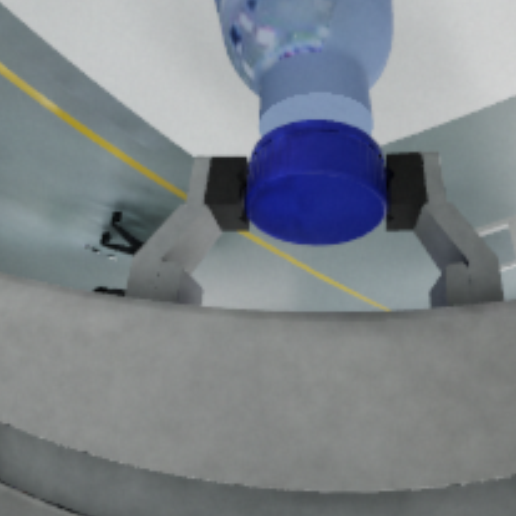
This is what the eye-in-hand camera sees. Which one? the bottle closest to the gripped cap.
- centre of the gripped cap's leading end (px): (317, 164)
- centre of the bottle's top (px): (316, 129)
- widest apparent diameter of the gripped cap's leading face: 134 px
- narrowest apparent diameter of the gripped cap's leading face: 82 px
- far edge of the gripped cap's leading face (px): (319, 201)
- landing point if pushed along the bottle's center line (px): (315, 142)
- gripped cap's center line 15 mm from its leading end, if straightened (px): (320, 209)

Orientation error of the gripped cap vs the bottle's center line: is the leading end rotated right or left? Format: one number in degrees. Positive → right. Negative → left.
3.7

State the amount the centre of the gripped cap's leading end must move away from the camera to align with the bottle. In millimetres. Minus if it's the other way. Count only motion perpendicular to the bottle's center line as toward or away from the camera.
-7

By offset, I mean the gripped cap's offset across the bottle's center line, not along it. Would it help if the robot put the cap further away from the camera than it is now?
No

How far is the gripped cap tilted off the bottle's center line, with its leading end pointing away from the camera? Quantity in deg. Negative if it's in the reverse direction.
6.5

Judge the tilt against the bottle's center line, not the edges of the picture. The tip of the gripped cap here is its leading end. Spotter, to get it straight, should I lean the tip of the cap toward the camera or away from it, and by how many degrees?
Toward the camera, 6.5°
